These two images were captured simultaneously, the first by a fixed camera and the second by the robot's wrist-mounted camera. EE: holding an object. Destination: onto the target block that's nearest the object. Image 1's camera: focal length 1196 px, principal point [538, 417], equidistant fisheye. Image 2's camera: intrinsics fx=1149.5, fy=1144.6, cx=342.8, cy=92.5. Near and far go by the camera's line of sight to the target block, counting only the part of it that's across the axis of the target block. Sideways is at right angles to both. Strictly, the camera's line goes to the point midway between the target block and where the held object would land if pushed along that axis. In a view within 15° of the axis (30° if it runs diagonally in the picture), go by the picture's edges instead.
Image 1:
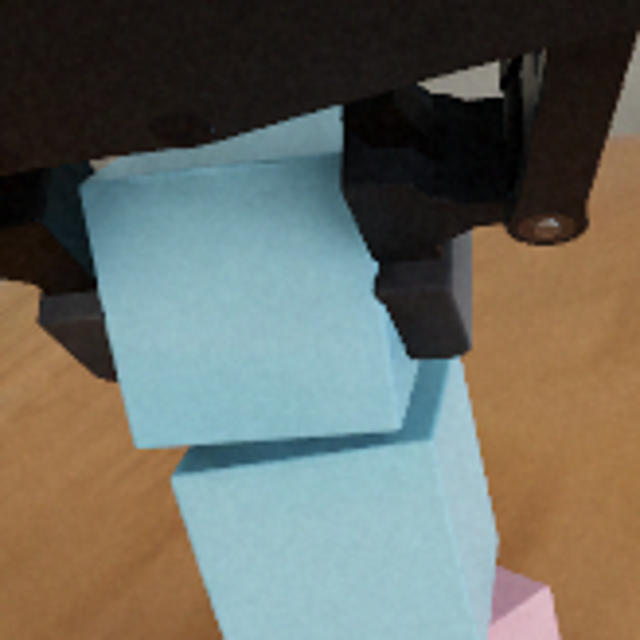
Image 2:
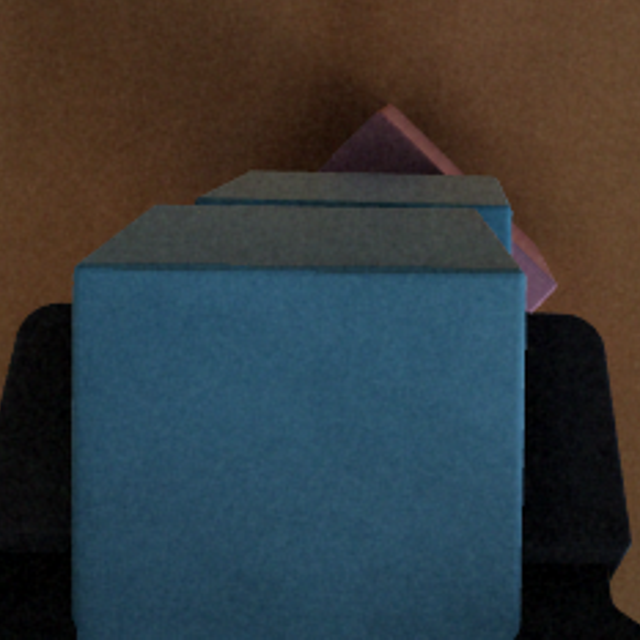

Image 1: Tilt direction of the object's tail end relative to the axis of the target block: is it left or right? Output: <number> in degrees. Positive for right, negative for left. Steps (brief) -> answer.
Leading end at [291, 386]
30 mm back along its center line: [249, 135]
If it were straight, that would be at [230, 137]
The difference has a component of 18.8 px right
At about 9.08 px/mm, that's 18.8 / 9.08 = 2.1 mm
Its tail end leans asin(2.1 / 30) = 4° that way, so its leading end points left
So: 4

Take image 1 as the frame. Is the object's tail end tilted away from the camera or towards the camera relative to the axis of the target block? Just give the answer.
towards

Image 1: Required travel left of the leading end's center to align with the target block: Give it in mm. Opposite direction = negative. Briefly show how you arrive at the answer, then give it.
Leading end at [291, 386], target block at [321, 401]
Gap along the axis ≈ 2.6 mm
Pushed straight on, it lands at [296, 405]
Its miss has a component of 25.0 px left
Scale that way ≈ 8.44 px/mm
Offset = 25.0 / 8.44 = 3.0 mm
So: -3.0

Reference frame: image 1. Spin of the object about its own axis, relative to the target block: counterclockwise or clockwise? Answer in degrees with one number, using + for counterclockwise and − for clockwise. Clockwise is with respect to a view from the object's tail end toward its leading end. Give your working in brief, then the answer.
Across its leading end, its midline runs from [172, 395] to [417, 376]
Matched to the target block, that would run from [172, 395] to [417, 376]
So it's rolled about 0°
So: 0

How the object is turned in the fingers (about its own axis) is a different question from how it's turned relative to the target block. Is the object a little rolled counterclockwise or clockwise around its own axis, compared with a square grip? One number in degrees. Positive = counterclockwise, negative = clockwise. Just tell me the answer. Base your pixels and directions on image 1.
1

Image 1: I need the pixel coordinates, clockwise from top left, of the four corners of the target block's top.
[233, 372], [457, 337], [434, 438], [166, 476]

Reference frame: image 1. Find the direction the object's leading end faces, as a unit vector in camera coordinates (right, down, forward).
[0.09, 0.90, 0.42]

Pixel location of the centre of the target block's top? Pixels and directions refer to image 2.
[348, 359]

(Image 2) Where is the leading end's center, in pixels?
[313, 366]

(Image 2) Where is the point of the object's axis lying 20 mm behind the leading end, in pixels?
[303, 439]

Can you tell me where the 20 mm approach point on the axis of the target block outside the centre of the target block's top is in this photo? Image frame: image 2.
[326, 424]

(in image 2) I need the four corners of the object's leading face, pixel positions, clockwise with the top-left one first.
[151, 203], [478, 207], [473, 528], [149, 523]

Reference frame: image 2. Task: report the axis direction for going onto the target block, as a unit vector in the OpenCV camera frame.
[0.09, -0.02, 1.00]

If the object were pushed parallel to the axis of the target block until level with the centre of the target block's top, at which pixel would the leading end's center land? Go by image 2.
[316, 359]
